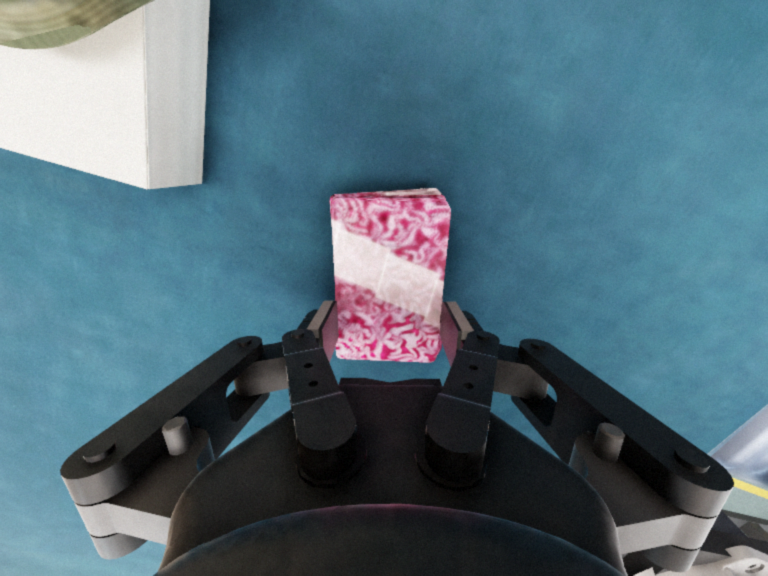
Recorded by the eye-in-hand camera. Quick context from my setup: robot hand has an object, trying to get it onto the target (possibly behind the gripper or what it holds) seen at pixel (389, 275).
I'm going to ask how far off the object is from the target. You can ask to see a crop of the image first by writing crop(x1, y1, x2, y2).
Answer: crop(210, 150, 490, 430)
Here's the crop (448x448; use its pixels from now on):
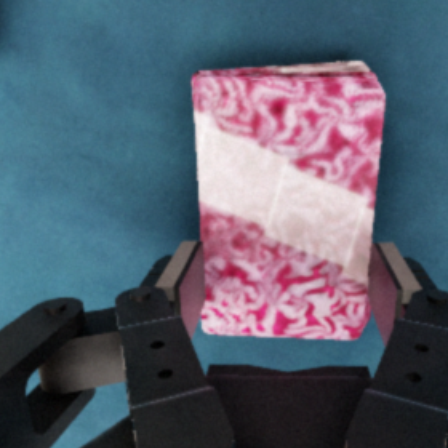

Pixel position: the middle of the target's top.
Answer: (287, 200)

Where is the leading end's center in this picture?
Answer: (287, 210)

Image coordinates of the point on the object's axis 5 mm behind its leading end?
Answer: (287, 214)

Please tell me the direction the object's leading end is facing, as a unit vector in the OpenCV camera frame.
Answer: [0.02, -0.29, 0.96]

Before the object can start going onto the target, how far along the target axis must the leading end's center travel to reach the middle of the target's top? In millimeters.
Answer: 7.8 mm

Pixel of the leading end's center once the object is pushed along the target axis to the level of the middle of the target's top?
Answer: (287, 201)

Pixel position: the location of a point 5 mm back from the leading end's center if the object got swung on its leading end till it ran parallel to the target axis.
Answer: (287, 215)

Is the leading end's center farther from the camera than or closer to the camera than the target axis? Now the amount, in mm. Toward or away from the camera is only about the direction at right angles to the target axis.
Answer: 0.4 mm farther

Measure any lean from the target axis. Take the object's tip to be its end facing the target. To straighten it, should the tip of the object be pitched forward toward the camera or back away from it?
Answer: The tip should be pitched forward toward the camera.

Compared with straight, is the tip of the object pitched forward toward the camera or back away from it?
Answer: The tip is pitched back away from the camera.

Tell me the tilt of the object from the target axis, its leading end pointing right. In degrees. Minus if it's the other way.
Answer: 1

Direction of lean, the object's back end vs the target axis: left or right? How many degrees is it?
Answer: 1° left
